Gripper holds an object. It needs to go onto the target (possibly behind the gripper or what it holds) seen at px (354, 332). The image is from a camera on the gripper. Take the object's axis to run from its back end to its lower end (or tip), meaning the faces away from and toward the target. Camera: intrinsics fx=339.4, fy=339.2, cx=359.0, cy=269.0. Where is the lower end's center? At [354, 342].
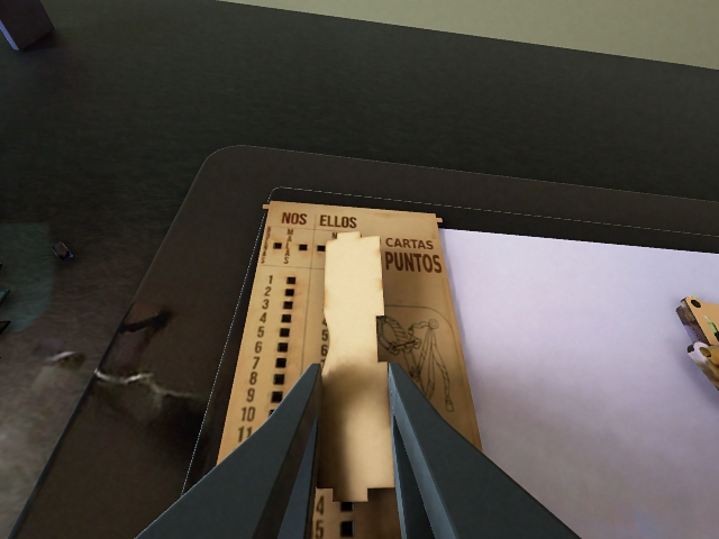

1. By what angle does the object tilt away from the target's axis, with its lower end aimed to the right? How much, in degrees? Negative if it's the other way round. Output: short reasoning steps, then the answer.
Lower end at [354, 342]
10 mm back along its center line: [350, 332]
If it were straight, that would be at [357, 329]
The difference has a component of 6.3 px to the left
At about 3.13 px/mm, that's 6.3 / 3.13 = 2.0 mm
Its back end leans asin(2.0 / 10) = 12° that way, so its lower end points to the right
So: 12
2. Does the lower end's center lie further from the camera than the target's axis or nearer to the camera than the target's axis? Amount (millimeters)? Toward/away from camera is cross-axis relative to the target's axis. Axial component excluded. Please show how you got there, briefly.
Lower end at [354, 342], target at [354, 332]
Gap along the axis ≈ 10.8 mm
Pushed straight on, it lands at [352, 354]
Its miss has a component of 22.0 px nearer to the camera
Scale that way ≈ 2.47 px/mm
Offset = 22.0 / 2.47 = 8.9 mm
So: Nearer, 8.9 mm
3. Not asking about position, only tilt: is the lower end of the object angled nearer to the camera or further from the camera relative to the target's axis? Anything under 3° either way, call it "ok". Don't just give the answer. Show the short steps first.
Lower end at [354, 342]
10 mm back along its center line: [350, 332]
If it were straight, that would be at [357, 329]
The difference has a component of 4.0 px nearer to the camera
At about 2.85 px/mm, that's 4.0 / 2.85 = 1.4 mm
Its back end leans asin(1.4 / 10) = 8° that way, so its lower end points further from the camera
So: Further
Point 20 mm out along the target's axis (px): [360, 306]
